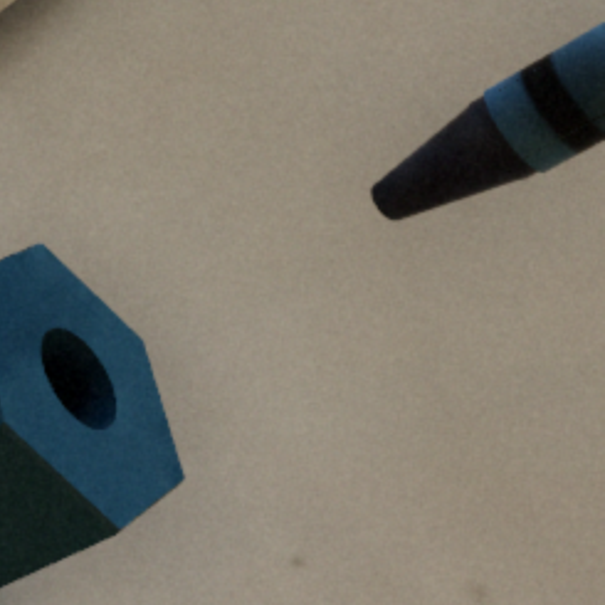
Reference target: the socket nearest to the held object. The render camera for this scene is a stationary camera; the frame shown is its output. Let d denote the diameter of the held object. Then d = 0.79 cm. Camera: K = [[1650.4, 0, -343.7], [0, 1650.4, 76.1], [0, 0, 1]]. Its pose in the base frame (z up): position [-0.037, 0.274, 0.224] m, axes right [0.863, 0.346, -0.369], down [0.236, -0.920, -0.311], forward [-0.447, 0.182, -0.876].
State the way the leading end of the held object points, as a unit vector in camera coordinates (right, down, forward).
[-0.62, 0.53, 0.58]
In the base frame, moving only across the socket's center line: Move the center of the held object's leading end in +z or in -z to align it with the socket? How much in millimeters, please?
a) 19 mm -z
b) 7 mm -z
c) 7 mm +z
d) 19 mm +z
c
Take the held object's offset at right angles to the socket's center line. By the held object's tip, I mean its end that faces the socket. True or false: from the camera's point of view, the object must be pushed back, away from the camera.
False
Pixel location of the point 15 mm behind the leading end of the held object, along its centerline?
(544, 114)
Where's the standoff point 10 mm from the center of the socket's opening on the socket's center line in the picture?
(165, 331)
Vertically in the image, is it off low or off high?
High
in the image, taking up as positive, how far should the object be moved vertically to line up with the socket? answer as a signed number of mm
-1 mm
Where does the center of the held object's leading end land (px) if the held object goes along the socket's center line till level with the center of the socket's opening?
(114, 350)
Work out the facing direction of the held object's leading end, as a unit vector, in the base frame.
[-0.67, -0.60, -0.44]
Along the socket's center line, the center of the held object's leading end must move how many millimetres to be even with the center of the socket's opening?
29 mm
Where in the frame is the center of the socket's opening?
(79, 378)
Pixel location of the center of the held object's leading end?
(381, 205)
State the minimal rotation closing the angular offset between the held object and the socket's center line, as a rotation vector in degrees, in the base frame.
[1, 0, -1]
